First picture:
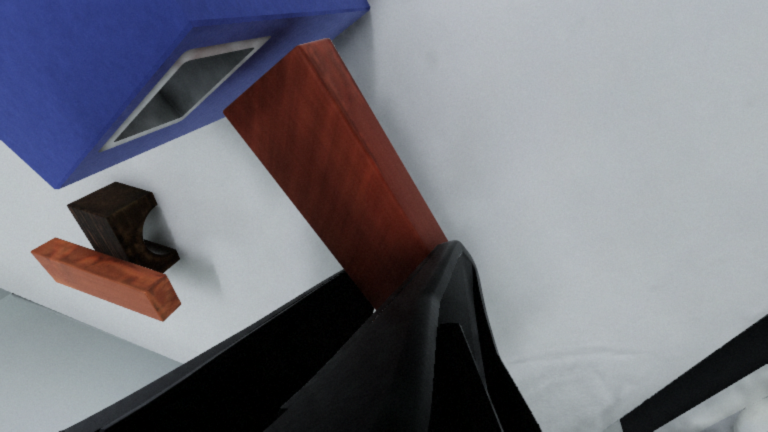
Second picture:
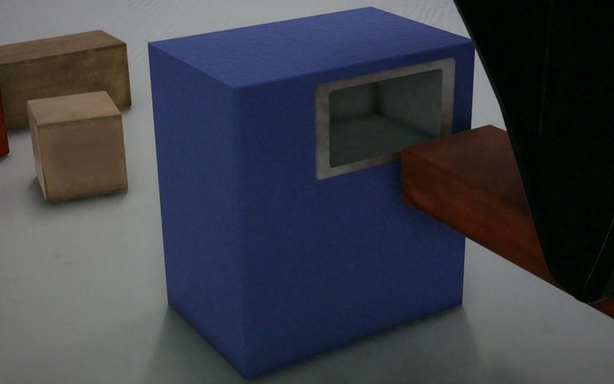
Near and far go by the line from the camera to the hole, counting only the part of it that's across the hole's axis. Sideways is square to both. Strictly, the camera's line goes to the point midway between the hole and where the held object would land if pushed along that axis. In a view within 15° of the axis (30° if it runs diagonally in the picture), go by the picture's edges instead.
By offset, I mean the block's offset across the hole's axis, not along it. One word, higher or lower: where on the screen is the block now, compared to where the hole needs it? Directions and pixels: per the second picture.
lower
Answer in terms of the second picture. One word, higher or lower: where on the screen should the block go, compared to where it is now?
higher
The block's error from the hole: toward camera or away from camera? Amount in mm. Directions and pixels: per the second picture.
Away from camera, 19.0 mm.
